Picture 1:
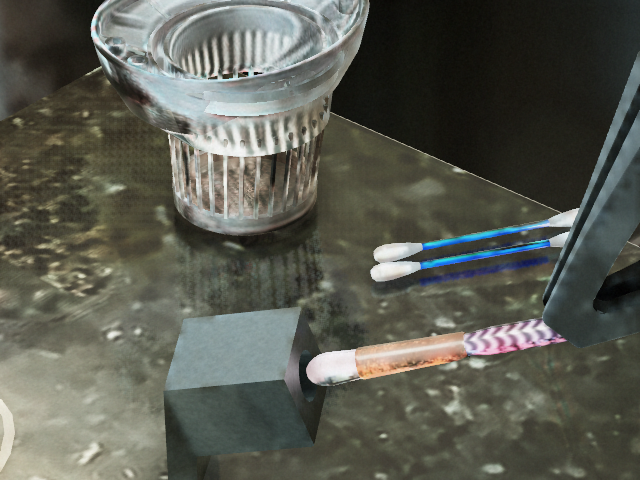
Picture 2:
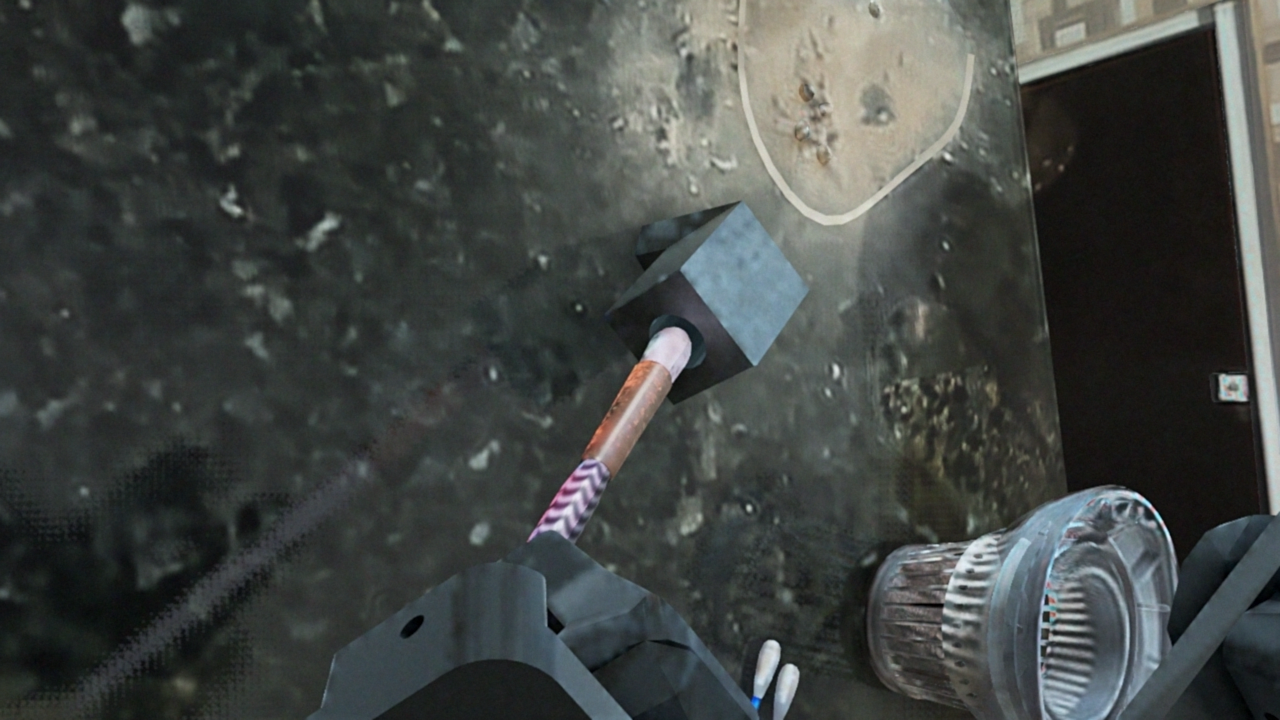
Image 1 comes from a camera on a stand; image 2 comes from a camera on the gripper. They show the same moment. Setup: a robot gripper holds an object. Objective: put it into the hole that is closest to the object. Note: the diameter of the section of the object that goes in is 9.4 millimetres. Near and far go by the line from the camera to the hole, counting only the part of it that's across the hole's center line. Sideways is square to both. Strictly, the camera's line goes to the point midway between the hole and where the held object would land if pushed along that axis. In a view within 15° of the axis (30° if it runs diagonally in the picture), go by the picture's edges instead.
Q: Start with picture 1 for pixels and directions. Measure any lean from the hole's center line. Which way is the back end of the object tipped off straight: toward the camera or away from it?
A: The back end is tipped away from the camera.
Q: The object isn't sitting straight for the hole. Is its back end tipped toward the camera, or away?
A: Away
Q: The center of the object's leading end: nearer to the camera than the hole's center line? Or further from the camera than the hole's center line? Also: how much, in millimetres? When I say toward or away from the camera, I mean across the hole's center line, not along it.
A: 3.1 mm nearer
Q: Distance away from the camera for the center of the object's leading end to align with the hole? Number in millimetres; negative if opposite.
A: 3.1
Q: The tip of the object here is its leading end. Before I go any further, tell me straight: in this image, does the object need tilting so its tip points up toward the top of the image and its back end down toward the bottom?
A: Yes
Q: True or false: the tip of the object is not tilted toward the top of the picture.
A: True
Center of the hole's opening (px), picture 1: (307, 375)
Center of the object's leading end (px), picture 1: (306, 373)
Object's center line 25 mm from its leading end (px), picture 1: (392, 358)
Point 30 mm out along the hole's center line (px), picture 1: (409, 366)
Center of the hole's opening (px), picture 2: (677, 341)
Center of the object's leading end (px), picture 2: (679, 334)
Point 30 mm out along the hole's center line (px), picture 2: (616, 415)
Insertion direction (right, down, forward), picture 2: [0.45, -0.53, 0.72]
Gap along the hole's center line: 0.8 mm
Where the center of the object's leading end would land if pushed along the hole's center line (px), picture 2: (681, 332)
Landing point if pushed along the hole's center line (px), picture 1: (303, 373)
